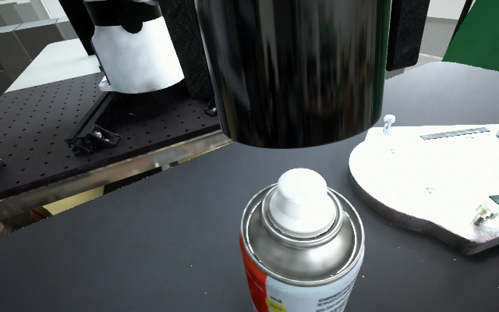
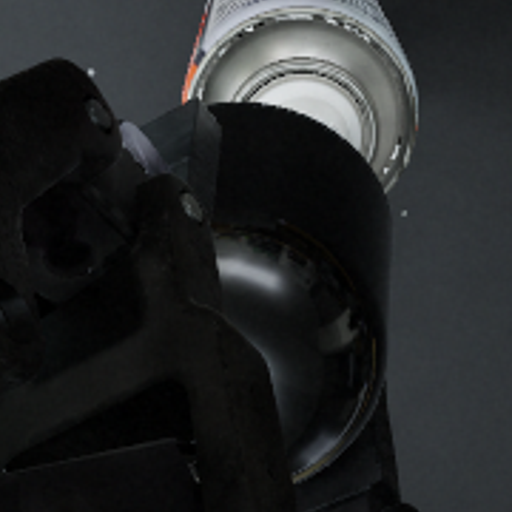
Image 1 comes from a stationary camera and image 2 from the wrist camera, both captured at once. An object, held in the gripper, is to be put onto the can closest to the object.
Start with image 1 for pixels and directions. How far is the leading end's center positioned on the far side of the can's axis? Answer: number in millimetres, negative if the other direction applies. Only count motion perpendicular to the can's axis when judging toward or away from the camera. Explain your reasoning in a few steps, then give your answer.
Image 1: leading end at [295, 112], can at [301, 183]
Image 2: leading end at [247, 235], can at [304, 156]
Let g be the gap along the axis, d the offset away from image 1's camera, and s the offset to the right in image 1
s ≈ -3.1 mm
In image 1 it looks 24.2 mm out along the axis: 0.71 g + 0.71 d + 0.02 s = 24.2
In image 2 it looks -11.6 mm across the axis (right is positive): -0.96 d - 0.29 s = -11.6
Solving: g = 21.2 mm, d = 13.0 mm
=> 13.0
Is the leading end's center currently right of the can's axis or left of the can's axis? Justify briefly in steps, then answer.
Leading end at [295, 112], can at [301, 183]
Gap along the axis ≈ 21.3 mm
Pushed straight on, it lands at [294, 159]
Its miss has a component of 8.3 px left
Scale that way ≈ 2.68 px/mm
Offset = 8.3 / 2.68 = 3.1 mm
=> Left
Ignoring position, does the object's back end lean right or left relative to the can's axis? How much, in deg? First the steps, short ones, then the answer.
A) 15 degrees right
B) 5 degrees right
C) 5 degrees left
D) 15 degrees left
Leading end at [295, 112]
30 mm back along its center line: [288, 13]
If it were straight, that would be at [298, 13]
The difference has a component of 10.1 px left
At about 3.65 px/mm, that's 10.1 / 3.65 = 2.8 mm
Its back end leans asin(2.8 / 30) = 5° that way, so its leading end points right
=> C
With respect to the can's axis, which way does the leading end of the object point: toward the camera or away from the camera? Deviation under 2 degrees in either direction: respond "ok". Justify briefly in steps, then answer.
If it were straight, the object would be seen about 61° from end-on
It's seen about 69° from end-on
Its back end leans 69 - 61 = 8° away from the camera, so its leading end points toward the camera
=> Toward
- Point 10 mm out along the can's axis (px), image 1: [302, 161]
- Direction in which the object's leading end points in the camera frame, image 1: [0.16, 0.86, 0.49]
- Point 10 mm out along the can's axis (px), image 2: [305, 173]
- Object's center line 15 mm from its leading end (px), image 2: [236, 279]
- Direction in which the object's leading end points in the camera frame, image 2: [0.14, -0.51, 0.85]
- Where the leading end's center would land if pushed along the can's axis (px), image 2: [249, 194]
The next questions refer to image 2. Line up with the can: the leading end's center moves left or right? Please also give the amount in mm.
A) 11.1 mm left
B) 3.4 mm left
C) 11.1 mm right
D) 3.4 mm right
C
